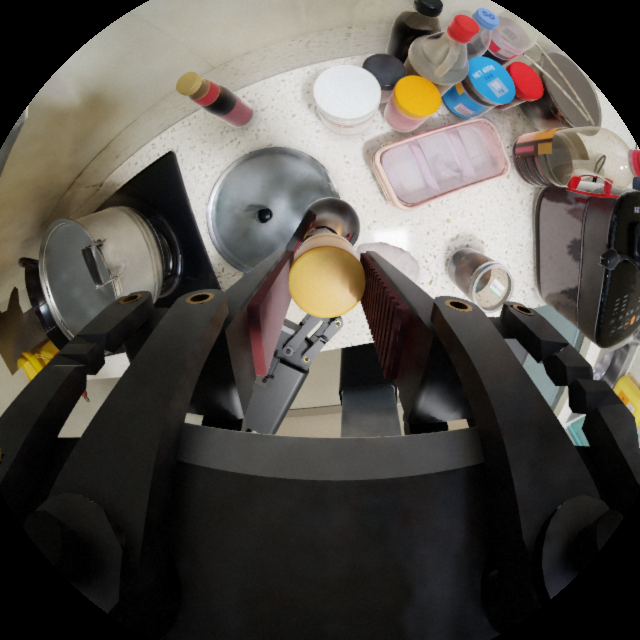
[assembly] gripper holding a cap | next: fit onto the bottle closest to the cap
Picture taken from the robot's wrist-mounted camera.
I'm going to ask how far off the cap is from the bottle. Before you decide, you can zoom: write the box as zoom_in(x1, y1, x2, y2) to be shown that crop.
zoom_in(260, 190, 360, 290)
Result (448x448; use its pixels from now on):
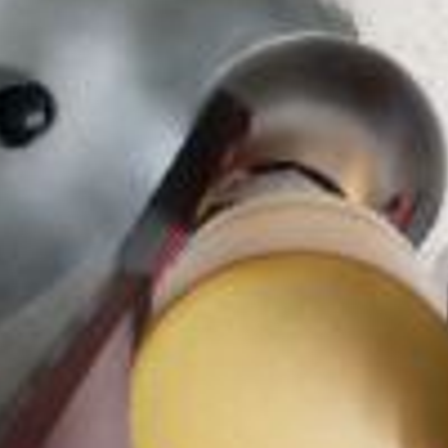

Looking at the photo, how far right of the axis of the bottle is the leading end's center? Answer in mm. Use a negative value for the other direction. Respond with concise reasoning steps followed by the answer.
Leading end at (298, 322), bottle at (259, 280)
Gap along the axis ≈ 40.4 mm
Pushed straight on, it lands at (317, 255)
Its miss has a component of 57.5 px right
Scale that way ≈ 6.43 px/mm
Offset = 57.5 / 6.43 = 8.9 mm
So: 8.9

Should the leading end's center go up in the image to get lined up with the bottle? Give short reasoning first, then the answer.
Leading end at (298, 322), bottle at (259, 280)
Gap along the axis ≈ 40.4 mm
Pushed straight on, it lands at (317, 255)
Its miss has a component of 25.5 px up in the image
Scale that way ≈ 6.22 px/mm
Offset = 25.5 / 6.22 = 4.1 mm
So: No

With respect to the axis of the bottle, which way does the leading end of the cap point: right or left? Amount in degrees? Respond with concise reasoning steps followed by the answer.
Leading end at (298, 322)
30 mm back along its center line: (298, 417)
If it were straight, that would be at (275, 402)
The difference has a component of 23.6 px right
At about 10.41 px/mm, that's 23.6 / 10.41 = 2.3 mm
Its rear end leans asin(2.3 / 30) = 4° that way, so its leading end points left
So: Left, 4°

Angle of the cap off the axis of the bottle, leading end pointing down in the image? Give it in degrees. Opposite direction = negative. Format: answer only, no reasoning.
-3

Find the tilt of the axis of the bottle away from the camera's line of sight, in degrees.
14°

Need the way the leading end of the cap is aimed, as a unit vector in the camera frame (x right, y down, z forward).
[0.02, -0.51, 0.86]

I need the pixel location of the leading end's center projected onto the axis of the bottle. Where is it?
(225, 352)
